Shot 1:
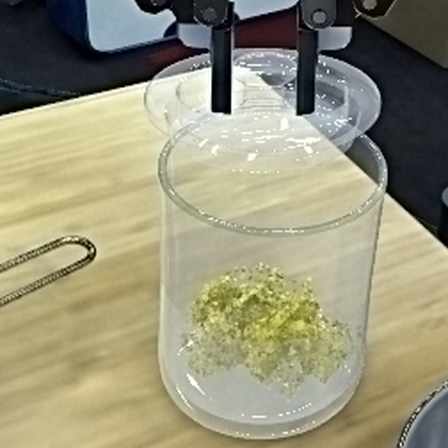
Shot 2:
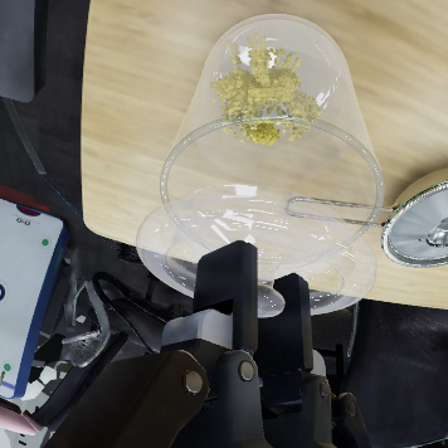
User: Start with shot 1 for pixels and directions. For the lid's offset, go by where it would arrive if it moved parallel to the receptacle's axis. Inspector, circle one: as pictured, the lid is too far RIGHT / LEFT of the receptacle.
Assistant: Left
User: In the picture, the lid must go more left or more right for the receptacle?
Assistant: More right
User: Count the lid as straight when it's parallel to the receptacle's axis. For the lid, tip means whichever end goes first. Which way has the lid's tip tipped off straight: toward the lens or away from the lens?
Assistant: Toward the lens, by 7.8°.
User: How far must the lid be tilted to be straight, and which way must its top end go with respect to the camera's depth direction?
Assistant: 7.8 degrees, top end toward the camera
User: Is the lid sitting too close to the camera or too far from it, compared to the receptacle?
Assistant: Too far
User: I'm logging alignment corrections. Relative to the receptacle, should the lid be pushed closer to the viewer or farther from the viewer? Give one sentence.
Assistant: It should be pushed closer to the viewer.
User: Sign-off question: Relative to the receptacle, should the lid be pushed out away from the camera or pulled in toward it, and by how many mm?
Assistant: In toward the camera, 8.9 mm
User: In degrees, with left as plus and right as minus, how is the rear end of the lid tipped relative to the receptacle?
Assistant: +1.7°
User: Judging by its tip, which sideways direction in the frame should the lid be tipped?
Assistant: Left
